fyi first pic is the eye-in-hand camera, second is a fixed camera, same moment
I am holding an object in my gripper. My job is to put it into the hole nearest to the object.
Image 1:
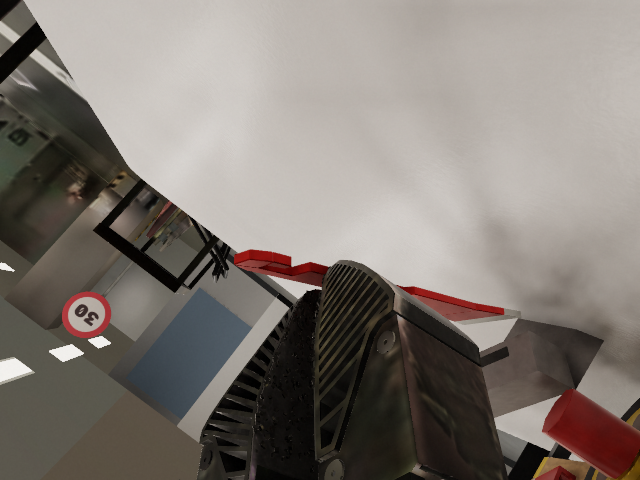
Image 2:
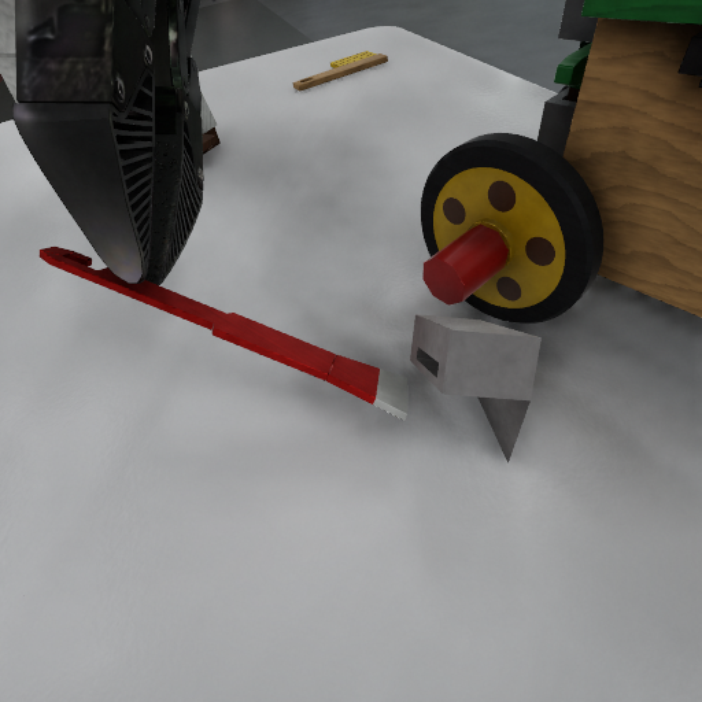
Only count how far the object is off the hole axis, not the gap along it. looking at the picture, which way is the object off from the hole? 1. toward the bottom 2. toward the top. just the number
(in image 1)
2
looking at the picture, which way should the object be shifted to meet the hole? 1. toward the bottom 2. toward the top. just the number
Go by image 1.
1
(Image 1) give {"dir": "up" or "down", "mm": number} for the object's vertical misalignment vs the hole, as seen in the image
{"dir": "up", "mm": 19.9}
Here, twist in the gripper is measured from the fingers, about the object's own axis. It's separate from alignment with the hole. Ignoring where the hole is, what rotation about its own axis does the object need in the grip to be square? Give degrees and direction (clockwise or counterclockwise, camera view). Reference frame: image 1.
22° counterclockwise
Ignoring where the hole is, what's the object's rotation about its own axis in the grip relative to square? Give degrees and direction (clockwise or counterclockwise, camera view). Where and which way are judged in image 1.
22° clockwise
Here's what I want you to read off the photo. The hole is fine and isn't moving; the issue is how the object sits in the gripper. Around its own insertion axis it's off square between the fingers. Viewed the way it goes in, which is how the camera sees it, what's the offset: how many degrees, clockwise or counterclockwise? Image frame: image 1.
22 degrees clockwise
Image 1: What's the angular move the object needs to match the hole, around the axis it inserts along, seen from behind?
15 degrees counterclockwise
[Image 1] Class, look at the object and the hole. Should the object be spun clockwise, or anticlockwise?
anticlockwise
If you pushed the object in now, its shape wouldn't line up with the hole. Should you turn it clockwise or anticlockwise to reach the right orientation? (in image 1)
Turn it anticlockwise.
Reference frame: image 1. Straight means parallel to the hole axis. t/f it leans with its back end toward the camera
true
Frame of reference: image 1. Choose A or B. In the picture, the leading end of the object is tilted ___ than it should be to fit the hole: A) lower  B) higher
B
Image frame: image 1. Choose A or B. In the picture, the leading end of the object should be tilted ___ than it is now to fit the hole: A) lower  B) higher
A
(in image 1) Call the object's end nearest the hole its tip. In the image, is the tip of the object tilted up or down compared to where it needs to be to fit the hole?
up
